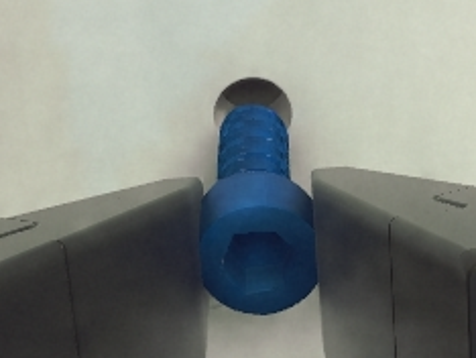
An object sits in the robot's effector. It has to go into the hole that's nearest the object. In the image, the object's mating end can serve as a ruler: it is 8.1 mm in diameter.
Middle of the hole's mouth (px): x=252, y=115
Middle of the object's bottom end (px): x=253, y=134
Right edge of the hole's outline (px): x=291, y=114
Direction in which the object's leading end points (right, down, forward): [-0.04, -0.37, 0.93]
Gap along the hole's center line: 2.1 mm
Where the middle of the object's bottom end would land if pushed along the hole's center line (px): x=253, y=127
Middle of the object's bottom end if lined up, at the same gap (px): x=252, y=121

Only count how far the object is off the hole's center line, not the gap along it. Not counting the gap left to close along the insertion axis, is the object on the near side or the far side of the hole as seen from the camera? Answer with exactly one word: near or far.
far

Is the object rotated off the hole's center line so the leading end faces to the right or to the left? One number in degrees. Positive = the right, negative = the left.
-1

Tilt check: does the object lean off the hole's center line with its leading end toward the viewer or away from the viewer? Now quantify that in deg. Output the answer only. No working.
5 deg toward

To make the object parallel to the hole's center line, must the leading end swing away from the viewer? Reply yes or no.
Yes
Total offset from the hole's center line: 1.6 mm
